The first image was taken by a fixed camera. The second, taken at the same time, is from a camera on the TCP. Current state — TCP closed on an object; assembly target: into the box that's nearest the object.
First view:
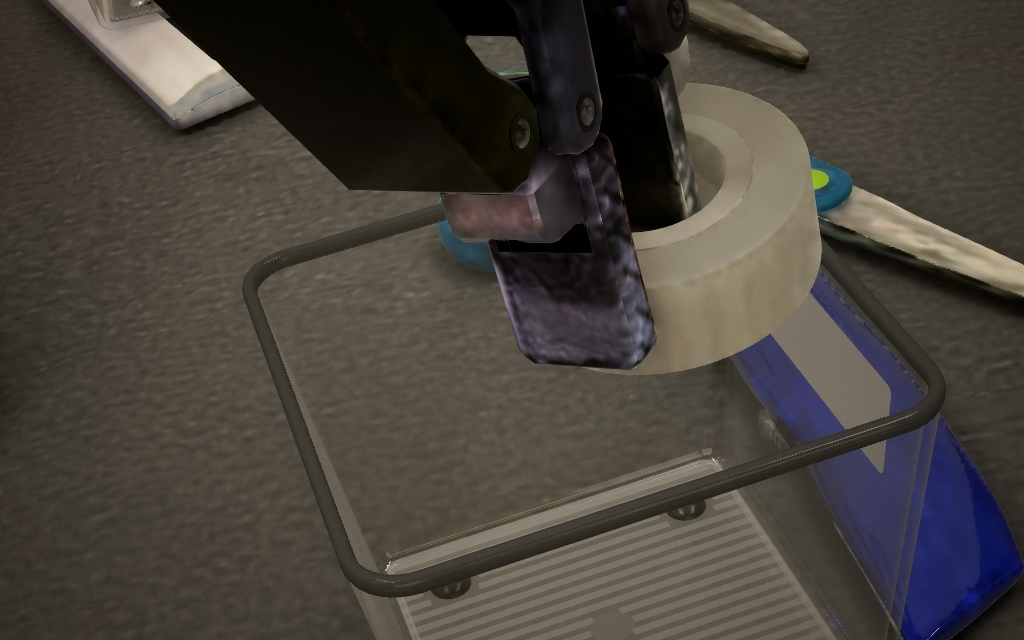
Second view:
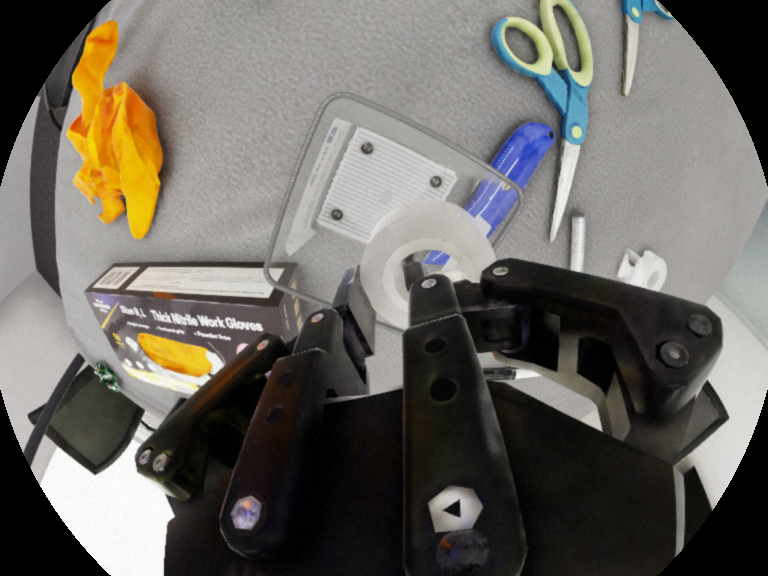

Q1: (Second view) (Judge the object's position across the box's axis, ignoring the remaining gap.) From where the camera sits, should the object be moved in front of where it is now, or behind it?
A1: in front

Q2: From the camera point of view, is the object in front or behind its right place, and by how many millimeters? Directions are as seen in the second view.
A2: Behind, 12 mm

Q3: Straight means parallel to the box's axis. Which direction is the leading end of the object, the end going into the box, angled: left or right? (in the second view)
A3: right

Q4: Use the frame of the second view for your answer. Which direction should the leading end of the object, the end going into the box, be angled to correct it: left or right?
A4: left

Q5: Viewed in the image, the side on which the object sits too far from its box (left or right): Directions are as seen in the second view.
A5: Right
